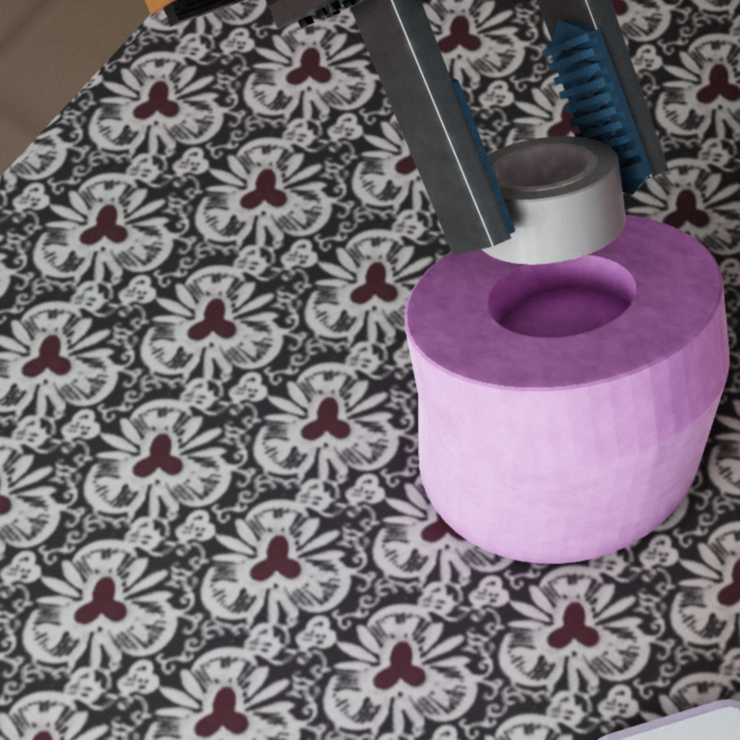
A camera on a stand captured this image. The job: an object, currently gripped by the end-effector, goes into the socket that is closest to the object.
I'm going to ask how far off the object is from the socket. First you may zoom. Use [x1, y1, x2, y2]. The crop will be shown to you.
[400, 160, 670, 430]
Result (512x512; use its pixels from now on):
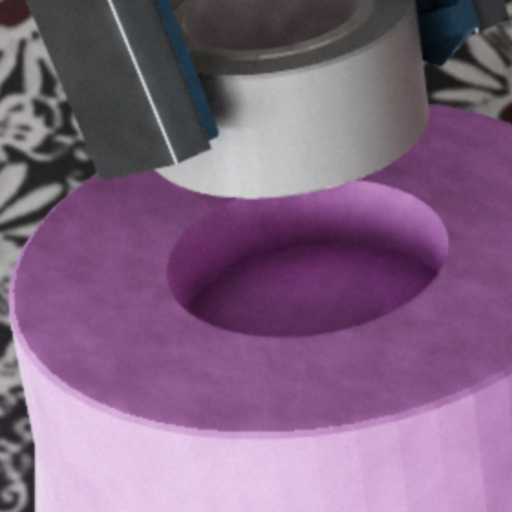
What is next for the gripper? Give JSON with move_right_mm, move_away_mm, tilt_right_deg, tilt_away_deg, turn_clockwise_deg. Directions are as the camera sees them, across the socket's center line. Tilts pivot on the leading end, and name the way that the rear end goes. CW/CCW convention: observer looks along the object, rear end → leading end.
{"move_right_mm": 0.2, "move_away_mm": -1.9, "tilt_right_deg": 0, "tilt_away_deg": -6, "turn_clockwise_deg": 0}
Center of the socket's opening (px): (306, 256)
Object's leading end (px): (287, 133)
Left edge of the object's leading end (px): (147, 154)
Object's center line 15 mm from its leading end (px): (273, 36)
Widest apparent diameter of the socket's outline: 283 px
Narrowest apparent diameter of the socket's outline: 154 px
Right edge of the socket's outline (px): (447, 235)
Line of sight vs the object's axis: 64°
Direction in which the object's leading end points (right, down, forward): [0.17, 0.86, 0.48]
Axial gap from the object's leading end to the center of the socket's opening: 19.4 mm
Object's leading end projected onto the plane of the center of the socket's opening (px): (304, 249)
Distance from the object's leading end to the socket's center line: 1.9 mm
